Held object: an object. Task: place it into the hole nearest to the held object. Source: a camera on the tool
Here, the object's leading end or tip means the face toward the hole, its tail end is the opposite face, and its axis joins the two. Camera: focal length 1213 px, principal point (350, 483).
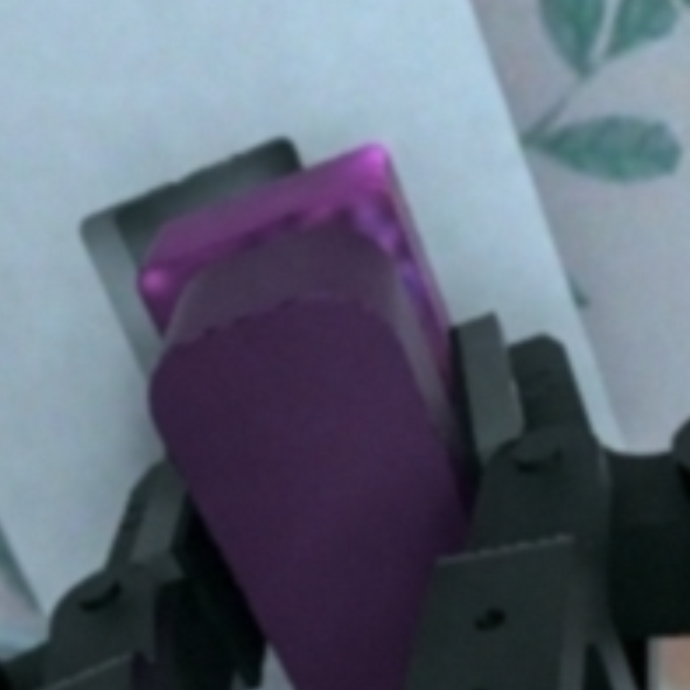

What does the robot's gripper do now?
Swing the object's tail end 13.5° toward the top of the picture, pivoting on its leading end. Move the object 13.9 mm to the left and 2.2 mm toward the bottom of the picture. Then slide it straight in.
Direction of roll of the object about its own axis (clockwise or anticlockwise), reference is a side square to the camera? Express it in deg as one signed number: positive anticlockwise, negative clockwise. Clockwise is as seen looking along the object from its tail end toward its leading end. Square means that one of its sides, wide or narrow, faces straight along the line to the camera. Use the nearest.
+22.7
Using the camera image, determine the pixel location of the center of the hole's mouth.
(267, 382)
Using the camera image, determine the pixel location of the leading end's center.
(354, 389)
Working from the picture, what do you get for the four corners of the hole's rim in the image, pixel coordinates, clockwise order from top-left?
(73, 222), (289, 131), (448, 532), (247, 604)
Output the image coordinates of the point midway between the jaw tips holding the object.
(360, 446)
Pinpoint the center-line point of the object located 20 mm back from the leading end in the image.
(352, 457)
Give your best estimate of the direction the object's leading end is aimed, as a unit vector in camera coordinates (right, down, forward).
[0.02, -0.51, 0.86]
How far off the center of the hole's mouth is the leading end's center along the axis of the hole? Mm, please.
Unclear when looking along the axis: probably 2 to 22 mm. A look from the side would help.
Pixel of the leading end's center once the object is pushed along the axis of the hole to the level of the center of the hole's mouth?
(356, 368)
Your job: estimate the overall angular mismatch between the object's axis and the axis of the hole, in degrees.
13.5
